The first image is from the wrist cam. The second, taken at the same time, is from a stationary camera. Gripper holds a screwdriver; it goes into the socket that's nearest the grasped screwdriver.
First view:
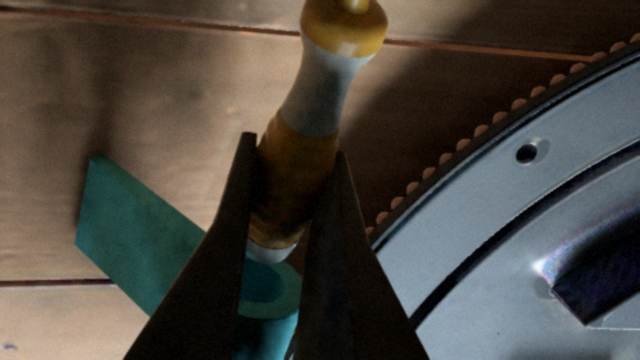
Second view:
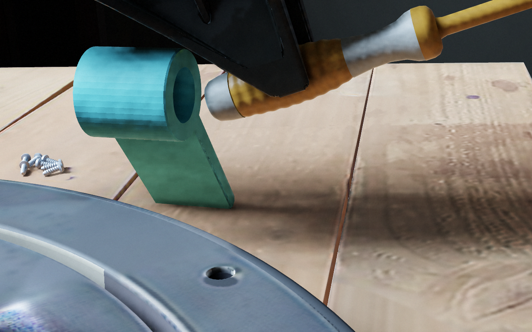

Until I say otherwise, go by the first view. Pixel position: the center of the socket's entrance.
(250, 279)
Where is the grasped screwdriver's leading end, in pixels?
(263, 246)
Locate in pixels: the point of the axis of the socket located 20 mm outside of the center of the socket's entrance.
(271, 217)
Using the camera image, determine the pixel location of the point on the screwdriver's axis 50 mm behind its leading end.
(313, 108)
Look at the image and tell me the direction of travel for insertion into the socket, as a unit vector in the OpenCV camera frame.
[-0.30, 0.84, 0.44]
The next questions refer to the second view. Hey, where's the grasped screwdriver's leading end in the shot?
(210, 103)
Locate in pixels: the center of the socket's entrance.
(184, 95)
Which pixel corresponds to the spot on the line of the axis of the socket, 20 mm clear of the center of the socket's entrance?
(241, 97)
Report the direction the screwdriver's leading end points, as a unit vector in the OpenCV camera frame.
[-0.92, 0.27, 0.29]
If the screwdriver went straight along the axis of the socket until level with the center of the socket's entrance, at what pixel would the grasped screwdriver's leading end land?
(183, 101)
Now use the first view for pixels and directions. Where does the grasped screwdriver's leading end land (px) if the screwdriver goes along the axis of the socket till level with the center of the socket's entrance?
(253, 275)
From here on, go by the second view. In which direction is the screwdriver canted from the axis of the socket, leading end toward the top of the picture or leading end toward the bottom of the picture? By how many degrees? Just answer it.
Down, 19°
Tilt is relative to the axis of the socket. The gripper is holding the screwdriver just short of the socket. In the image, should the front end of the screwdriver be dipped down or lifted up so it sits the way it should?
up
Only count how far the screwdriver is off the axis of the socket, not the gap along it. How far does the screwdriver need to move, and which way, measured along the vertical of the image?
2.3 mm toward the top
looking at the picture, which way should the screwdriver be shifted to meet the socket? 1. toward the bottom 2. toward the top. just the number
2
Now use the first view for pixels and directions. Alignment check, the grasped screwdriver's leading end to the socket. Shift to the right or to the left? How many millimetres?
Left, 0.4 mm
